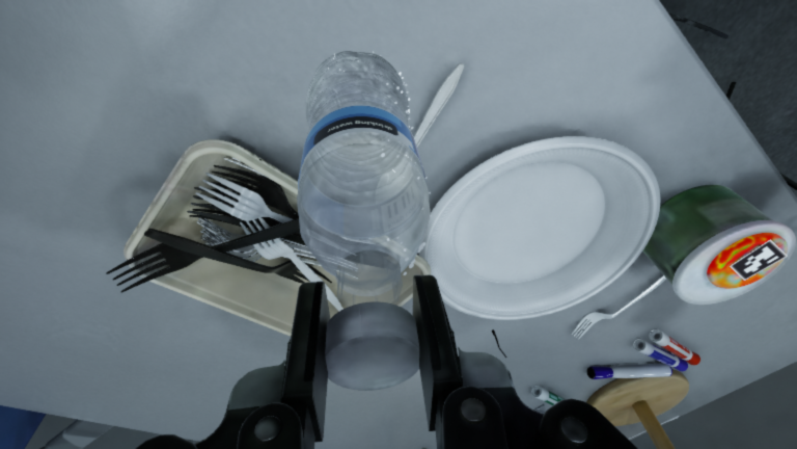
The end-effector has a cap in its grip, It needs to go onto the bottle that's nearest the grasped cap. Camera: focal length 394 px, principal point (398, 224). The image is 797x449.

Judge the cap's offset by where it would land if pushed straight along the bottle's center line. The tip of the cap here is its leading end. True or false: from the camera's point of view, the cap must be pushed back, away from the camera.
True

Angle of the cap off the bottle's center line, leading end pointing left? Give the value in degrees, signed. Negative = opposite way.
0

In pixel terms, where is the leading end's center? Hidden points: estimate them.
(371, 331)

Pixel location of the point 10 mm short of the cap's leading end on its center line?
(372, 359)

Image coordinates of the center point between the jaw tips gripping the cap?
(369, 300)

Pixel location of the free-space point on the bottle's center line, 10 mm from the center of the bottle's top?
(370, 314)

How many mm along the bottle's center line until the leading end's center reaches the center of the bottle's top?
20.9 mm

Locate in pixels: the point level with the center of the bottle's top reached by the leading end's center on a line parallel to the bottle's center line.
(368, 282)

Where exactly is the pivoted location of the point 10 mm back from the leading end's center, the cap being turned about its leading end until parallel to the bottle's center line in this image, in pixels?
(372, 359)
